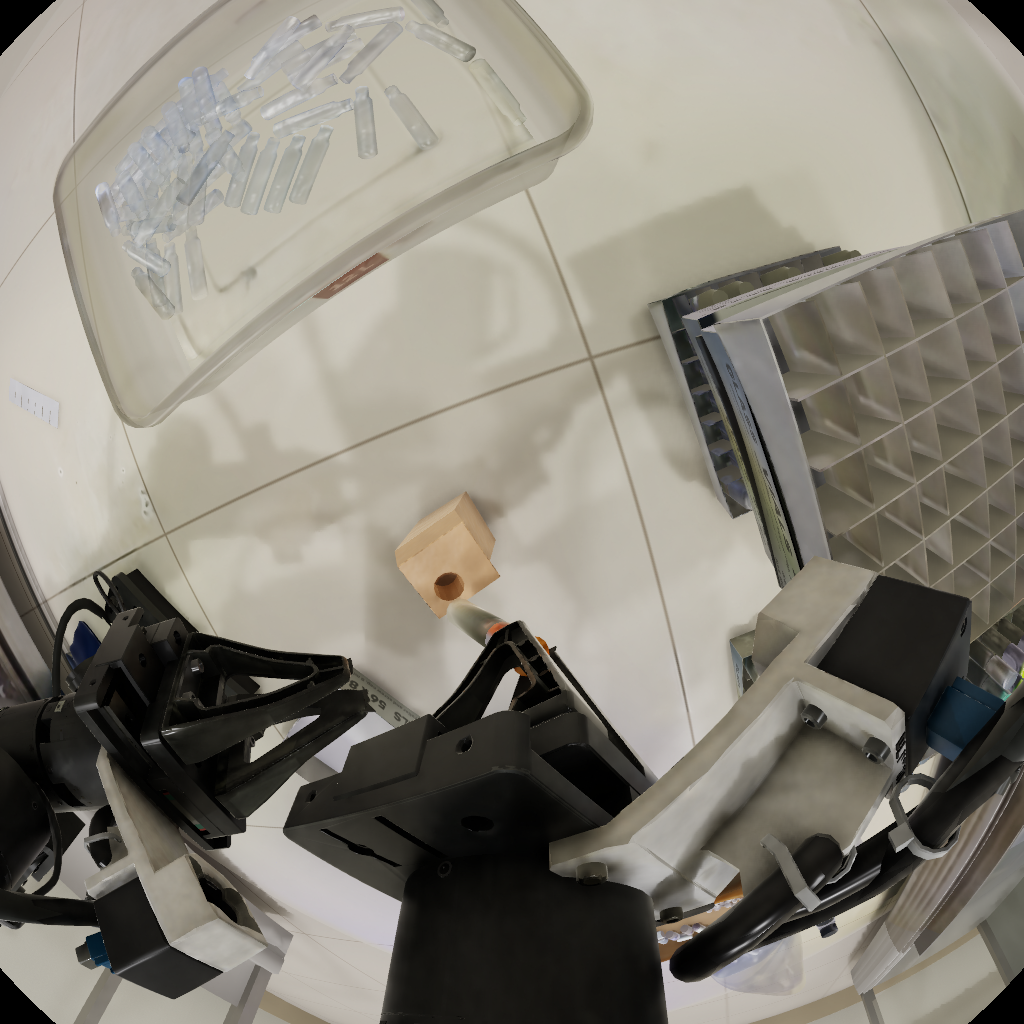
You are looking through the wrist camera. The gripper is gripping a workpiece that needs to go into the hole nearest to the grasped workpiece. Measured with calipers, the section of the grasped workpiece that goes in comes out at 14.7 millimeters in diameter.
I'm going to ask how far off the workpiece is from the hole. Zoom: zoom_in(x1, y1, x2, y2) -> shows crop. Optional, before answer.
zoom_in(360, 540, 520, 700)
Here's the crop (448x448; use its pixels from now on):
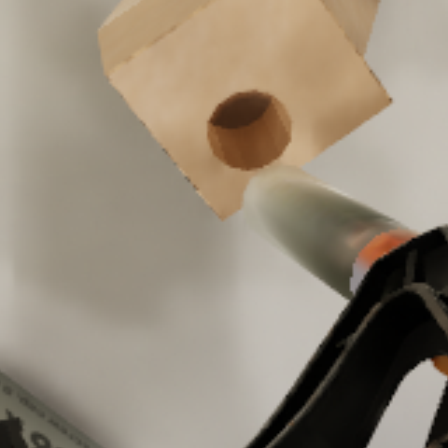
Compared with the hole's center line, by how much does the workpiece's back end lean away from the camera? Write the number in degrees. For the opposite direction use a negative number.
-9
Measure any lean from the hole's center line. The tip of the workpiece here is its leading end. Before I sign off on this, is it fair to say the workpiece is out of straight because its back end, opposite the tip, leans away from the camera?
No
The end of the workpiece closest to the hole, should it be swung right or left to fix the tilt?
It should be swung right.
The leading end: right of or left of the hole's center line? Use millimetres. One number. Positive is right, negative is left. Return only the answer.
-0.4
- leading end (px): (277, 201)
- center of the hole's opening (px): (249, 130)
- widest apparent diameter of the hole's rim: 87 px
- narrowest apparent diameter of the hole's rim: 78 px
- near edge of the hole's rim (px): (234, 93)
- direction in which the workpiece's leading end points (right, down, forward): [-0.43, -0.02, 0.90]
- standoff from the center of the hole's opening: 32.3 mm
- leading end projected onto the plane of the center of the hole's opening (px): (248, 132)
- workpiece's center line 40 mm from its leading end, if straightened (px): (325, 310)
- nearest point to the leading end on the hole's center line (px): (279, 199)
